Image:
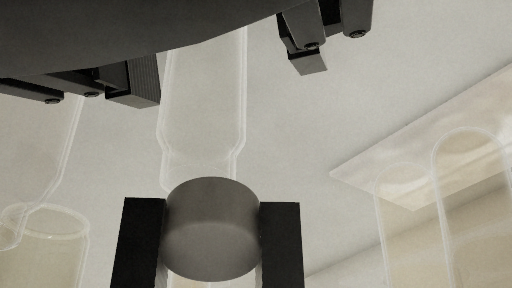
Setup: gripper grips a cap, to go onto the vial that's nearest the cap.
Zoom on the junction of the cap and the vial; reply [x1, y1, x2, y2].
[150, 88, 350, 288]
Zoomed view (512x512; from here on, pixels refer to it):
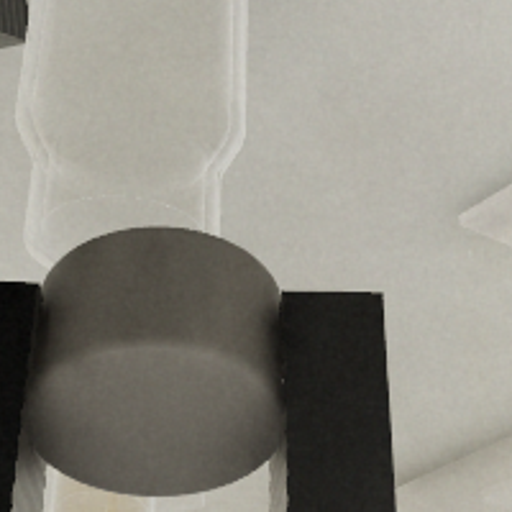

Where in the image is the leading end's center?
(161, 305)

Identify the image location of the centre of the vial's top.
(121, 259)

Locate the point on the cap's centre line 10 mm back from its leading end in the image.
(154, 405)

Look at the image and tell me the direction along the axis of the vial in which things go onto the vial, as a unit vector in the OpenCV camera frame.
[-0.01, -0.82, 0.57]

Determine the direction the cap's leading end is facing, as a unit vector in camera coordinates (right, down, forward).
[-0.01, -0.68, 0.74]

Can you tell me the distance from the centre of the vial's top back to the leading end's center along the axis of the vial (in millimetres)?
3.0

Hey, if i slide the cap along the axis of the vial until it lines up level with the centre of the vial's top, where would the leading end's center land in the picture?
(162, 274)

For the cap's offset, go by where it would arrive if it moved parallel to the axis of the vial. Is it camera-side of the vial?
No.

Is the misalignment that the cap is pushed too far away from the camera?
Yes

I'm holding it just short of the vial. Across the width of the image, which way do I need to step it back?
To the left.

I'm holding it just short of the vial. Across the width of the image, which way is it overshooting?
To the right.

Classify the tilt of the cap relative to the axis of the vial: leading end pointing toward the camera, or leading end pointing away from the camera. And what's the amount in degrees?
12.5 degrees away
